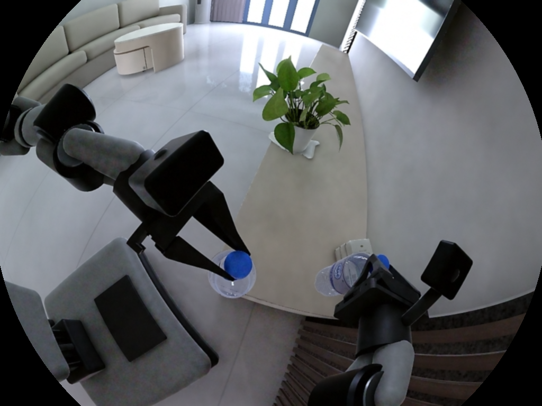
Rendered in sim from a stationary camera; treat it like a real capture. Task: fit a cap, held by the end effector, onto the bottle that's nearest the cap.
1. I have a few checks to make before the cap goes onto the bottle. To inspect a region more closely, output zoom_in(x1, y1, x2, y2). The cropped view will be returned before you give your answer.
zoom_in(180, 210, 280, 310)
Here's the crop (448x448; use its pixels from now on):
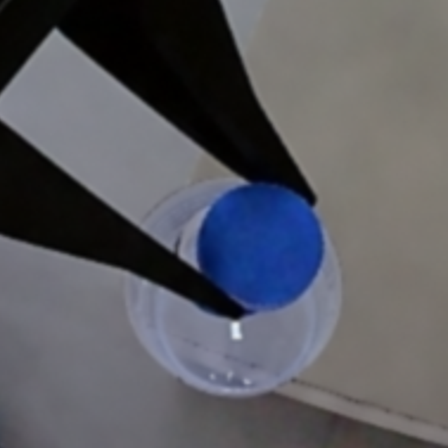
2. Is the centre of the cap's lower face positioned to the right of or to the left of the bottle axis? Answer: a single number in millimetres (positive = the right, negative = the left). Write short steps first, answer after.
Lower end at [258, 250], bottle at [230, 252]
Gap along the axis ≈ 6.1 mm
Pushed straight on, it lands at [257, 255]
Its miss has a component of 27.5 px to the right
Scale that way ≈ 4.09 px/mm
Offset = 27.5 / 4.09 = 6.7 mm
Answer: 6.7
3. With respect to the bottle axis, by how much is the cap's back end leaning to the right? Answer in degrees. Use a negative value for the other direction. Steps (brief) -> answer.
Lower end at [258, 250]
10 mm back along its center line: [261, 244]
If it were straight, that would be at [259, 242]
The difference has a component of 2.6 px to the right
At about 4.41 px/mm, that's 2.6 / 4.41 = 0.6 mm
Its back end leans asin(0.6 / 10) = 3° that way, so its lower end points to the left
Answer: 3
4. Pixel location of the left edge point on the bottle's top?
[178, 248]
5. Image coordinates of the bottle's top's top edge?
[233, 202]
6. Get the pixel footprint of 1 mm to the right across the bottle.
4.1
